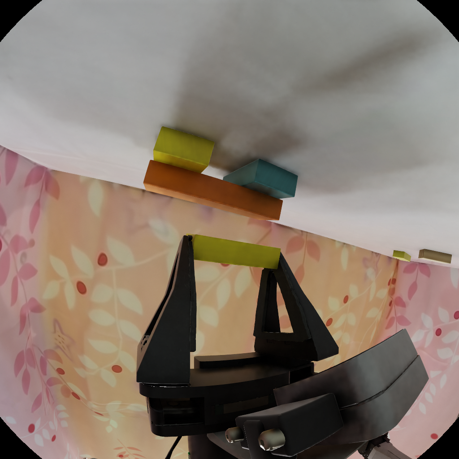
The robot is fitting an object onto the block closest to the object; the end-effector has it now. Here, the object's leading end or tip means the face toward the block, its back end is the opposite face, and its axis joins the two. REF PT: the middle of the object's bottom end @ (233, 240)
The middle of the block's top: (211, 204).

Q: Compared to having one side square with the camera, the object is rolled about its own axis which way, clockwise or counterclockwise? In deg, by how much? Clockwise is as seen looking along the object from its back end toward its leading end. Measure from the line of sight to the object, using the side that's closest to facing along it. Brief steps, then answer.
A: Across its leading end, its midline runs from (190, 233) to (269, 246)
Square to the camera, that would run from (190, 233) to (276, 247)
So it's rolled about 23° clockwise
Final answer: clockwise, 23 degrees
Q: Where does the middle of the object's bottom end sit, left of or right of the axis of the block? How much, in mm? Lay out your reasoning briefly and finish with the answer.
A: Leading end at (233, 240), block at (211, 204)
Gap along the axis ≈ 19.9 mm
Pushed straight on, it lands at (239, 211)
Its miss has a component of 29.4 px right
Scale that way ≈ 1.51 px/mm
Offset = 29.4 / 1.51 = 19.5 mm
Final answer: right, 19.5 mm
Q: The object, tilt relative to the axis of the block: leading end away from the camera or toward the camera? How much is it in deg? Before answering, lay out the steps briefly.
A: If it were straight, the object would be seen about 91° from end-on
It's seen about 90° from end-on
Its back end leans 91 - 90 = 1° toward the camera, so its leading end points away from the camera
Final answer: away, 1 degree
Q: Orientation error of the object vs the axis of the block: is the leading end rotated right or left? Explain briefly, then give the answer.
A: Leading end at (233, 240)
10 mm back along its center line: (230, 255)
If it were straight, that would be at (229, 255)
The difference has a component of 0.9 px right
At about 1.49 px/mm, that's 0.9 / 1.49 = 0.6 mm
Its back end leans asin(0.6 / 10) = 3° that way, so its leading end points left
Final answer: left
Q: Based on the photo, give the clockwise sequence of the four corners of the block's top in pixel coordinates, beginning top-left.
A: (143, 183), (279, 220), (258, 220), (145, 190)
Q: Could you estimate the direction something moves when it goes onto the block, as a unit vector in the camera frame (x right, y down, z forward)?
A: [0.22, -0.97, 0.03]
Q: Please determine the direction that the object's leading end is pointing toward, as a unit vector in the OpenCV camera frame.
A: [0.16, -0.99, 0.06]
